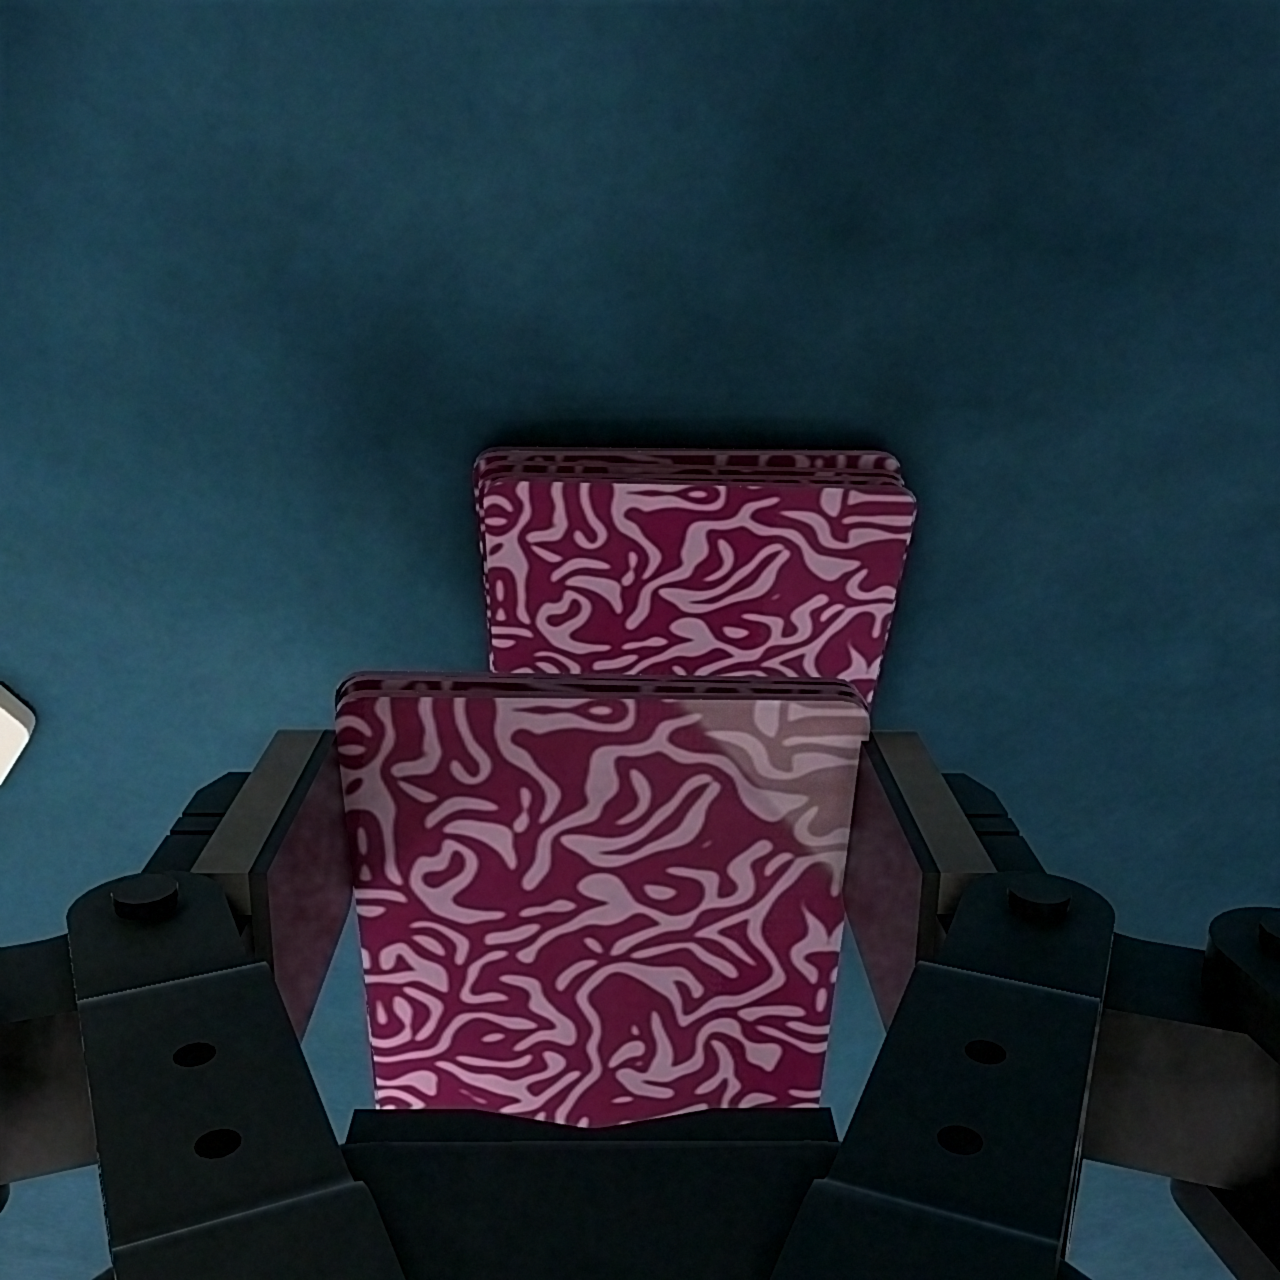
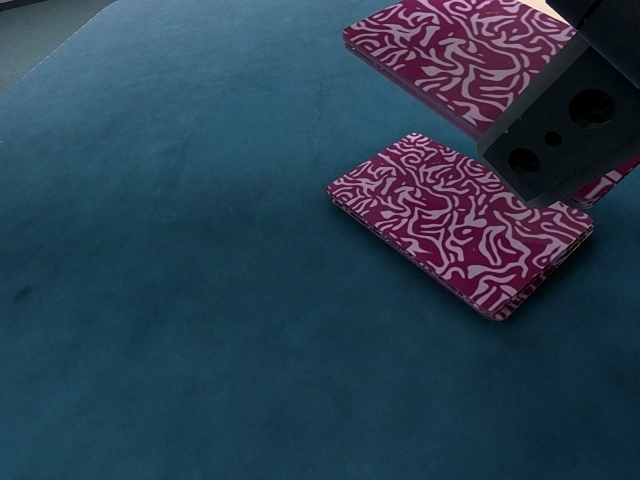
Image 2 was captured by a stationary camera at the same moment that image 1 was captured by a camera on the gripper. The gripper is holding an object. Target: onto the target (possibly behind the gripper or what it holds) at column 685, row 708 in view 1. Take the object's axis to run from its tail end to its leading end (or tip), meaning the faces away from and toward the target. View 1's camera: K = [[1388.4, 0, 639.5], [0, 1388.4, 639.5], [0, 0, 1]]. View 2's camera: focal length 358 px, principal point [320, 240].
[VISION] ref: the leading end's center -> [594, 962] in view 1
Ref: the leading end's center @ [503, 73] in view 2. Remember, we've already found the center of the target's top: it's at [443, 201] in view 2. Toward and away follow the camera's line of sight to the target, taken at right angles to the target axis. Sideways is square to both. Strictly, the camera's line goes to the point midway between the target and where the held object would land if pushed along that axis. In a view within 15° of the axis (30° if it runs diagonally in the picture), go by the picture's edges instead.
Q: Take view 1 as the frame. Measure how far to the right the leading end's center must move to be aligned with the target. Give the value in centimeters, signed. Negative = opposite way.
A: 1.27

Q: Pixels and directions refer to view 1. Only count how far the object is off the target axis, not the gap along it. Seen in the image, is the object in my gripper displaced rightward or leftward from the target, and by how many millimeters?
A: Leftward, 12.7 mm

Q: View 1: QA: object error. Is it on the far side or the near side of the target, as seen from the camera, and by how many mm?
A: Near side, 7.0 mm

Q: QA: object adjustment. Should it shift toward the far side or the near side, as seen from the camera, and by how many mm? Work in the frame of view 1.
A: Far side, 7.0 mm

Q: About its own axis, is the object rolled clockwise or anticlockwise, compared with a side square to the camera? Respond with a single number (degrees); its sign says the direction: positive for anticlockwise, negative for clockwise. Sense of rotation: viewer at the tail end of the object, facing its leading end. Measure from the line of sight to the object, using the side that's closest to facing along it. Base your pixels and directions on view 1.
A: 0

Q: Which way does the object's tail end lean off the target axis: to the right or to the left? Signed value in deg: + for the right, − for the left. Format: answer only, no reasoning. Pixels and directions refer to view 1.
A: 1

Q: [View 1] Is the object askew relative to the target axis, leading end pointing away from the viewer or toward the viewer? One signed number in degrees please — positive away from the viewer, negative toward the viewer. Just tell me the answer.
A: 13

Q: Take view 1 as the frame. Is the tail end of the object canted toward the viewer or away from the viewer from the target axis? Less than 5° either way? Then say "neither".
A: Toward
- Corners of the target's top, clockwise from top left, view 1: [481, 477], [926, 489], [834, 877], [504, 871]
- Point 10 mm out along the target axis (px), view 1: [686, 758]
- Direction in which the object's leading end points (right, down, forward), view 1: [-0.02, -0.53, 0.85]
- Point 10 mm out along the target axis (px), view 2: [445, 182]
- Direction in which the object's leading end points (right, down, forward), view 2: [0.03, 0.50, 0.86]
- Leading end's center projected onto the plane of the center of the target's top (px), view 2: [478, 192]
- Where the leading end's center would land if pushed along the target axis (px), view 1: [600, 677]

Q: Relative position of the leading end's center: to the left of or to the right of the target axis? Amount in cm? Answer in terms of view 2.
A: Right, 1.25 cm

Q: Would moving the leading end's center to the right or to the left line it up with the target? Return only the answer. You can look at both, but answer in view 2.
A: Left
